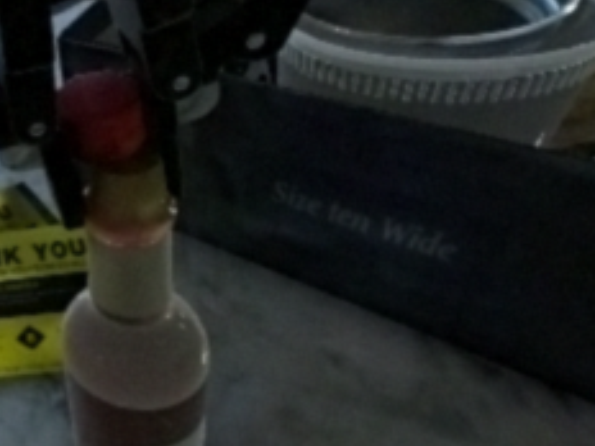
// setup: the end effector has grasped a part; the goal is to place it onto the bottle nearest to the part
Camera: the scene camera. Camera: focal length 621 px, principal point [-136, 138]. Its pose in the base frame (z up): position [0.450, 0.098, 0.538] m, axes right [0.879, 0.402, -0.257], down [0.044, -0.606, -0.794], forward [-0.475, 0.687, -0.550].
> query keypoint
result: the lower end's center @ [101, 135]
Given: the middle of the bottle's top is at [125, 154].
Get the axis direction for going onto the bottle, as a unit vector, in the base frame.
[0.00, 0.00, -1.00]

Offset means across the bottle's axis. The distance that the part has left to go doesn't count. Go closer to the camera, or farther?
Closer.

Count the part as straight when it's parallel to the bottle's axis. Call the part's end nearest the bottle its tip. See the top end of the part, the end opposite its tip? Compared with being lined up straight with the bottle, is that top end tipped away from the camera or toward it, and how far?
Toward the camera, 4 degrees.

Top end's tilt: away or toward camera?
toward

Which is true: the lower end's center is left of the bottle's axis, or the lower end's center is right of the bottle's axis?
left

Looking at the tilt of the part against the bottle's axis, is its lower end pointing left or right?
right

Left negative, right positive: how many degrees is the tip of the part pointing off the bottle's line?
6°

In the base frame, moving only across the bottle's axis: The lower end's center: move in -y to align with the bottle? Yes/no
yes

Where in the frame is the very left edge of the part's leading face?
[59, 140]

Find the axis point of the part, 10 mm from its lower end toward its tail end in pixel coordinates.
[96, 109]

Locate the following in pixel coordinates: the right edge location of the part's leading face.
[146, 130]

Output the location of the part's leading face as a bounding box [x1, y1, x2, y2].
[59, 109, 145, 163]

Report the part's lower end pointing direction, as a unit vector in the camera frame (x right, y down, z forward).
[0.37, 0.74, 0.56]

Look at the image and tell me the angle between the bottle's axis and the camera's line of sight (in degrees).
51 degrees

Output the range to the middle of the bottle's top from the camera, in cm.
18.8 cm

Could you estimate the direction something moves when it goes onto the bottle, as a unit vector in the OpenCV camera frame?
[0.26, 0.79, 0.55]

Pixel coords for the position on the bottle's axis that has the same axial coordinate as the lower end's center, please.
[125, 149]

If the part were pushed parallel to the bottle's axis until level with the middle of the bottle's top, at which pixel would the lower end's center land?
[101, 140]

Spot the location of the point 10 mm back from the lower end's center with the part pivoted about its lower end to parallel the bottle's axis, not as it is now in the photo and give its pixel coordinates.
[99, 107]
